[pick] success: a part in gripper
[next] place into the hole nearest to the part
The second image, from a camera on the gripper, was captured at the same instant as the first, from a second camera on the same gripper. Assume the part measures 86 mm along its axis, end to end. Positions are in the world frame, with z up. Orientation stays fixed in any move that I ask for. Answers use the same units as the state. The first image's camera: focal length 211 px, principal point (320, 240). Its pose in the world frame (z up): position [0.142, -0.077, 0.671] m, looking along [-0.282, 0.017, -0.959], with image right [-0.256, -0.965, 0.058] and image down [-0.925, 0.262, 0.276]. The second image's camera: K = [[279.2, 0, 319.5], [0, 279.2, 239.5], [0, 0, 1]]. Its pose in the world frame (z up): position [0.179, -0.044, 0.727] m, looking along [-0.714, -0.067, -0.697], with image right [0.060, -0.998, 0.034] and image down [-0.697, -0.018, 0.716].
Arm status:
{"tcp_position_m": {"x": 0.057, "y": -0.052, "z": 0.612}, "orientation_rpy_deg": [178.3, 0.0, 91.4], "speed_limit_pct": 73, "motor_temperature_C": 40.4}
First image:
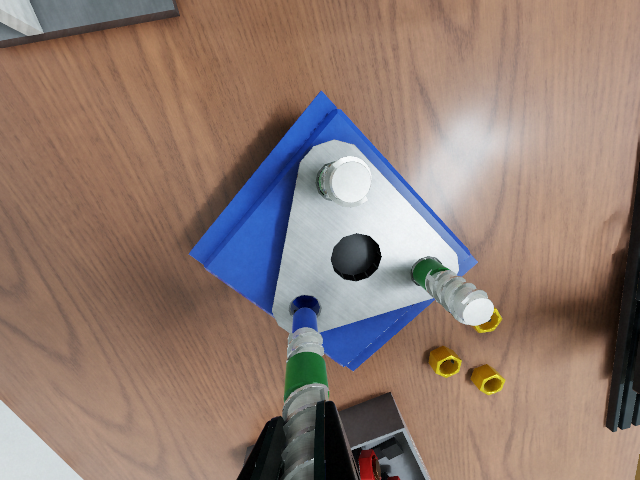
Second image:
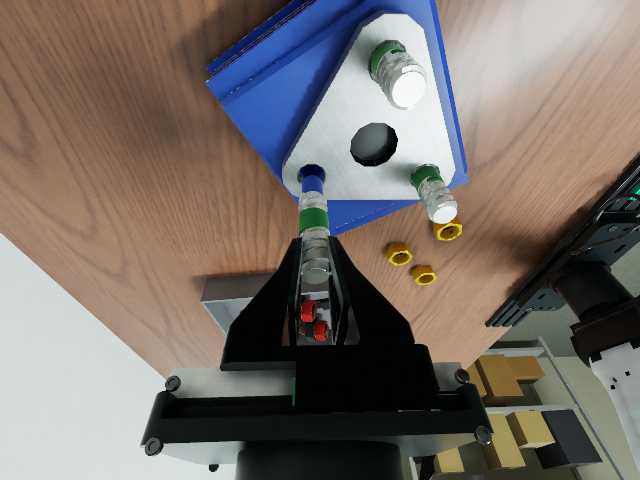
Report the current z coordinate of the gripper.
0.612 m
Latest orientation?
[178.3, 0.0, 91.4]
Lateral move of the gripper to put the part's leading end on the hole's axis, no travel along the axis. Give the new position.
{"x": 0.056, "y": -0.052, "z": 0.612}
